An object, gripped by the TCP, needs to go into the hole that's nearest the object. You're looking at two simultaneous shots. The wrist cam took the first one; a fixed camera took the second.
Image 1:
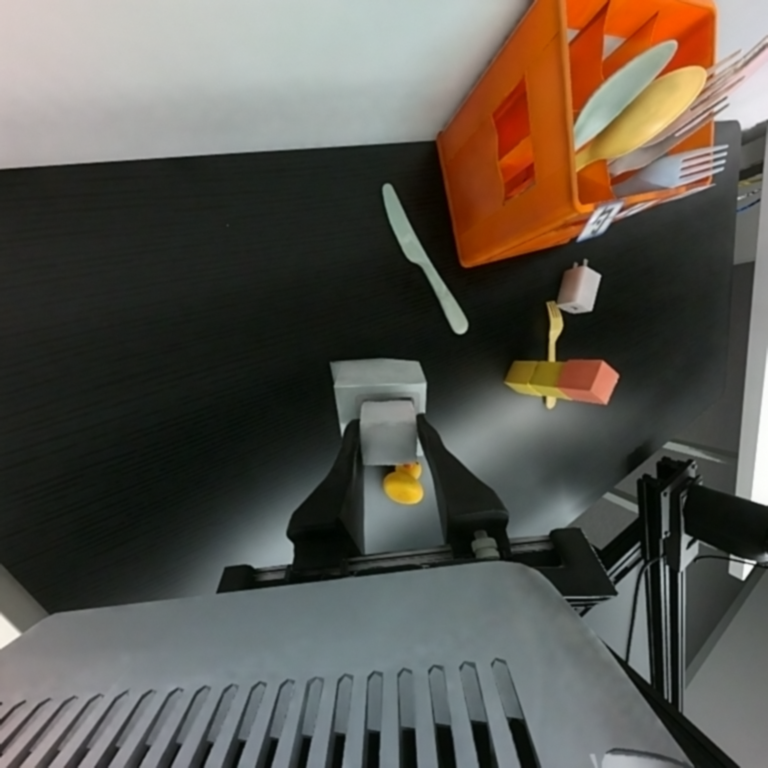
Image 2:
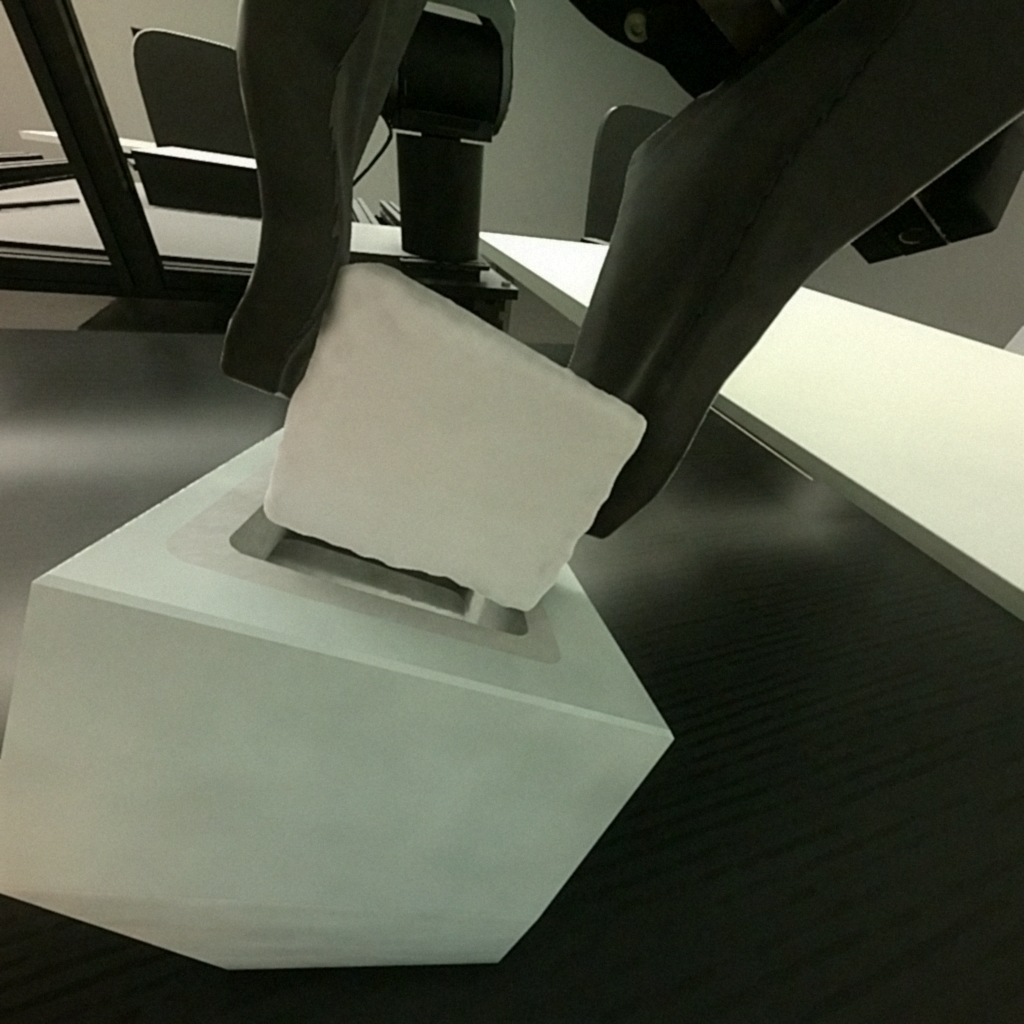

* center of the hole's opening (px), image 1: (388, 419)
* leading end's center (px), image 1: (387, 421)
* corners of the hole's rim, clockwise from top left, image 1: (360, 398), (414, 396), (413, 437), (364, 440)
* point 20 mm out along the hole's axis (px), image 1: (389, 437)
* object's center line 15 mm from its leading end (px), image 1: (387, 433)
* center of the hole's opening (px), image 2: (404, 534)
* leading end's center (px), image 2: (421, 513)
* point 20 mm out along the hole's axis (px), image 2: (458, 413)
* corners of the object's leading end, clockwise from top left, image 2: (334, 429), (510, 504), (537, 624), (249, 528)
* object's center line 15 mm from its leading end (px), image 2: (465, 422)
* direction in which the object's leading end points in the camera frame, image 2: [-0.47, 0.80, 0.37]
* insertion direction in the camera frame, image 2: [-0.44, 0.86, 0.26]
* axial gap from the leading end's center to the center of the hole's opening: 5 mm
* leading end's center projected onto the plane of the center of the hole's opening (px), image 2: (409, 541)
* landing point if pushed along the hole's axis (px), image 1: (386, 417)
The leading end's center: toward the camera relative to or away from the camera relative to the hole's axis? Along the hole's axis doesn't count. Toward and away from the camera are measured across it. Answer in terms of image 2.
toward
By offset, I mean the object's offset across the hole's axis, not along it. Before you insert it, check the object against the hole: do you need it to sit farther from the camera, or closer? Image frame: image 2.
Farther
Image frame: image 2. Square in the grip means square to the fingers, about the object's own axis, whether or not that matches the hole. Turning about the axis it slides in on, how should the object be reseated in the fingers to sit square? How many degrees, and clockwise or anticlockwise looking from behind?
7 degrees anticlockwise
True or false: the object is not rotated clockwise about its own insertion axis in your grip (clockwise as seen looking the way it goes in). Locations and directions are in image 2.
False
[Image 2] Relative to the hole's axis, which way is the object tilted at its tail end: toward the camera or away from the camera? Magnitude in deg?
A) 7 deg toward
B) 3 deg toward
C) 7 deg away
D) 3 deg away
A
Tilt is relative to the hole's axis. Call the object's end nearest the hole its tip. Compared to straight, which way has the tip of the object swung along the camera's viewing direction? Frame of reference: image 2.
Away from the camera
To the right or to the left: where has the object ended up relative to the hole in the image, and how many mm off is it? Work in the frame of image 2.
To the right, 1 mm
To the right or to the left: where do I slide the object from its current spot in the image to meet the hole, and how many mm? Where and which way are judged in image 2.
To the left, 1 mm
